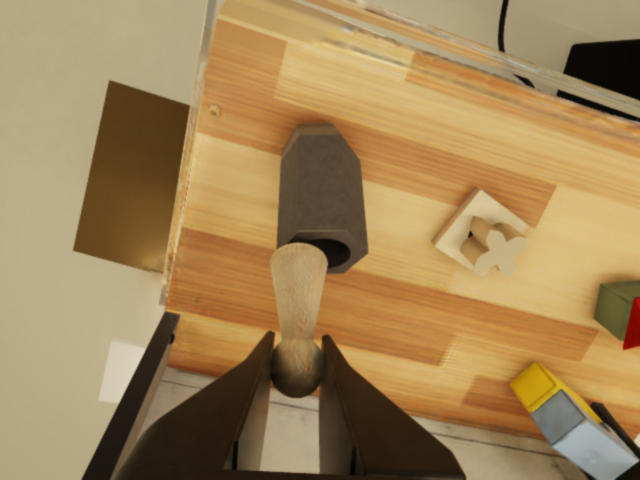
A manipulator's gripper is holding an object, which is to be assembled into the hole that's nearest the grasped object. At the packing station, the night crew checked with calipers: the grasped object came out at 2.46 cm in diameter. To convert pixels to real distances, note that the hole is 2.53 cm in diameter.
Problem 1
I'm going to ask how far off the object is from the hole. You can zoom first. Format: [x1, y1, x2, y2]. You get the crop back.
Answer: [170, 190, 430, 450]
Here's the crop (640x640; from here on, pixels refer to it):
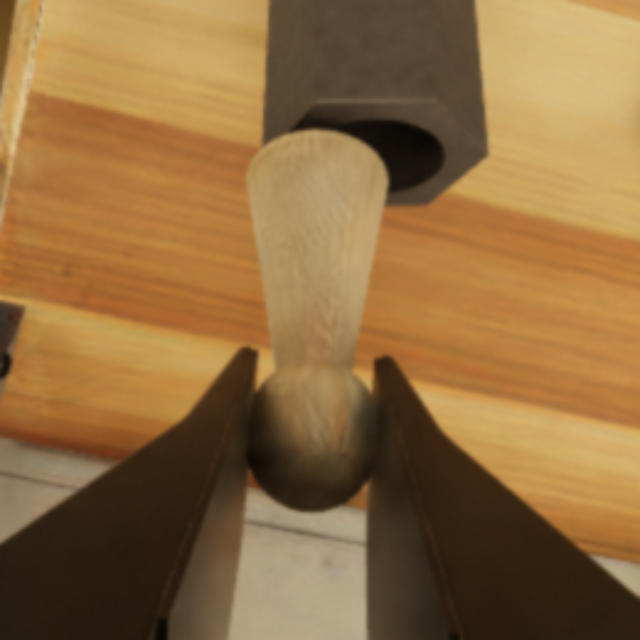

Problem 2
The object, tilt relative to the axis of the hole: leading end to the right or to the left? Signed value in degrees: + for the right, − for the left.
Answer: -0.3

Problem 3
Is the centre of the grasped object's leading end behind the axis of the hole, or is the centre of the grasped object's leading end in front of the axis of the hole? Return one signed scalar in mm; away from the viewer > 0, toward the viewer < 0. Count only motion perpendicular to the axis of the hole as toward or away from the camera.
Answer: -3.4

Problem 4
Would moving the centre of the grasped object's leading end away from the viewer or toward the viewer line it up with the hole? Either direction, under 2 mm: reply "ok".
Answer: Away

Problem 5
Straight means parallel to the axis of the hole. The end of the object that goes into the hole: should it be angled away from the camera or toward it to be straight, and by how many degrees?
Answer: Toward the camera, 14.1°

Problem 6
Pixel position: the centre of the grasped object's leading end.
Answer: x=317, y=179

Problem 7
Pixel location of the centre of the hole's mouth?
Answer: x=375, y=158

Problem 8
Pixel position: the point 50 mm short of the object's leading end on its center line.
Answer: x=312, y=430

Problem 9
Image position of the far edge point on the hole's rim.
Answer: x=373, y=193

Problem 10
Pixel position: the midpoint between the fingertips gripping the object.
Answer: x=319, y=390

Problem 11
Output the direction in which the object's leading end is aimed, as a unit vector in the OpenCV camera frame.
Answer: [-0.02, -0.67, 0.74]

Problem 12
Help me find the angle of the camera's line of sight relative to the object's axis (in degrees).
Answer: 44.9 degrees

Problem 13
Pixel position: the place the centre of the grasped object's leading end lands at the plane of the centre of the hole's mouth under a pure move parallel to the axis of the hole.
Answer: x=318, y=148

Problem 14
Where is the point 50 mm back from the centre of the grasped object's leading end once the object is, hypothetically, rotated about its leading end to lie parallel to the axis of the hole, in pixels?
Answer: x=313, y=466

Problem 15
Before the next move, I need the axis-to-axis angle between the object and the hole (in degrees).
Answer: 14.1 degrees
